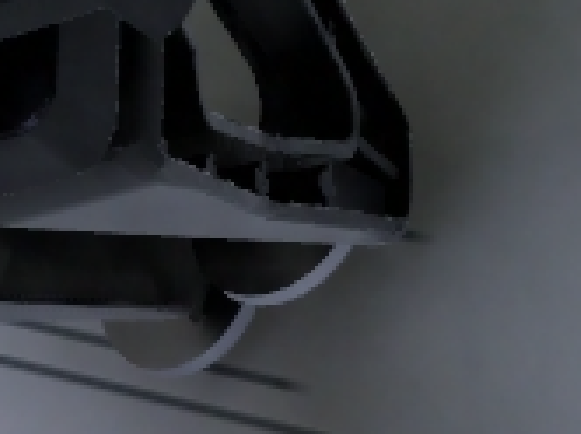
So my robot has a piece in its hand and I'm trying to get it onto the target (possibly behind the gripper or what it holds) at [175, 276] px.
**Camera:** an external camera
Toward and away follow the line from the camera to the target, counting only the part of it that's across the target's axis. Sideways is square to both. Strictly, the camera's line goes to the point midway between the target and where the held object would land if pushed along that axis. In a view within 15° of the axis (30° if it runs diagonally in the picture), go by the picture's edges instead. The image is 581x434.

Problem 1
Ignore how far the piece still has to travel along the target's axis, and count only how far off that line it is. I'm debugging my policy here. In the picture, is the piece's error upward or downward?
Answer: Upward
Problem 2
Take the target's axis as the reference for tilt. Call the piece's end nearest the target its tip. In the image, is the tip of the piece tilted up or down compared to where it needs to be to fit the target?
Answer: down
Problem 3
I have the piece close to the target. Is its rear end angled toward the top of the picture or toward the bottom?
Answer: Top
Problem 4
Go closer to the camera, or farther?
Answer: Farther.
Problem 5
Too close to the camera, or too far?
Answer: Too close.
